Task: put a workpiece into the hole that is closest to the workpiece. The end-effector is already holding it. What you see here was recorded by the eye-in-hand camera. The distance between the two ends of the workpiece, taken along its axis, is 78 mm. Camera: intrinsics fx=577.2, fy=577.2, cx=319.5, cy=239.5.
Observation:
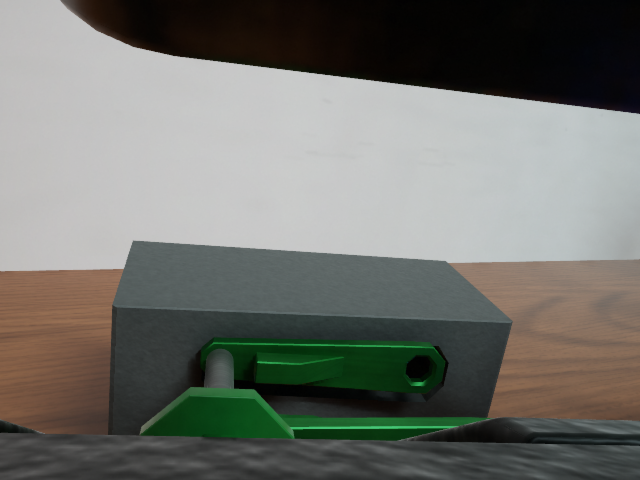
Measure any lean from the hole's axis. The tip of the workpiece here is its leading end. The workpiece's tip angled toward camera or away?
away

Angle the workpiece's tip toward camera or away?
toward

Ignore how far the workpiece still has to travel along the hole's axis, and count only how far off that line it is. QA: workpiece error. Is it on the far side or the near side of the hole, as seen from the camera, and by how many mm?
Near side, 6.9 mm

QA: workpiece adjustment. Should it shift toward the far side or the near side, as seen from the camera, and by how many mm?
Far side, 6.9 mm

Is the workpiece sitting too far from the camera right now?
No
